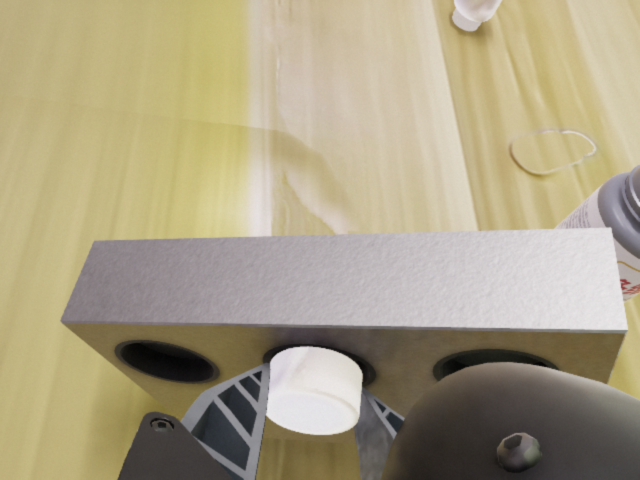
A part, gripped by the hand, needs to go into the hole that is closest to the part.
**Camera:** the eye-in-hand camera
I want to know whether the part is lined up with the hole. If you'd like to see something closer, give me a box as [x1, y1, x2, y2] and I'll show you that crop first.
[220, 270, 430, 480]
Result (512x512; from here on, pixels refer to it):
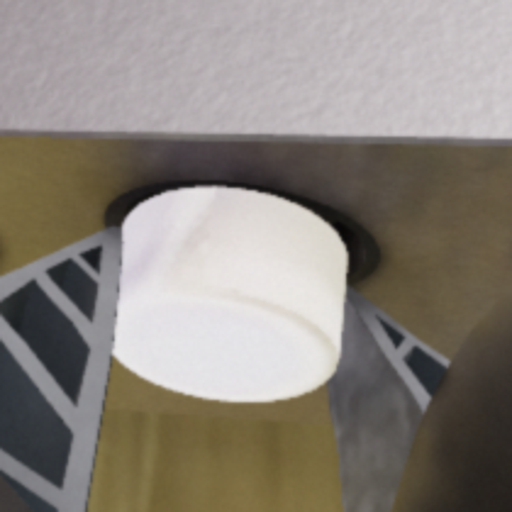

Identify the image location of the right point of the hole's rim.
(364, 260)

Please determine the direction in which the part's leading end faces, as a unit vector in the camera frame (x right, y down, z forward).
[0.12, -0.74, 0.66]

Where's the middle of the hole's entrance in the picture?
(241, 241)

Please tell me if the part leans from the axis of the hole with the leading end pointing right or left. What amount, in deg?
left, 0.5 deg

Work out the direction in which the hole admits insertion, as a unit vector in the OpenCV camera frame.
[0.14, -0.82, 0.56]

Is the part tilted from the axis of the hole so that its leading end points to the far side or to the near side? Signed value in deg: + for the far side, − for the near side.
7.6

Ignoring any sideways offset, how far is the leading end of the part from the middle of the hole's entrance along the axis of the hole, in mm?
2 mm

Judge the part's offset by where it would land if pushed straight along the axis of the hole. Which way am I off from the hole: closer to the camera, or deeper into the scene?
Closer to the camera.

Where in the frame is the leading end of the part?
(234, 244)

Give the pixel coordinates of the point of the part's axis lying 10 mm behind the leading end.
(223, 320)

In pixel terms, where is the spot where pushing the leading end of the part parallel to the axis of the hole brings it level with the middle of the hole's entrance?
(236, 230)

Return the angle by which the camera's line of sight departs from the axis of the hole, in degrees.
68.1 deg

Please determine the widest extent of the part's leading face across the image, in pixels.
226 px

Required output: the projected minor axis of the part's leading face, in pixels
114 px

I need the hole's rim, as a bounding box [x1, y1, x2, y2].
[119, 187, 365, 288]
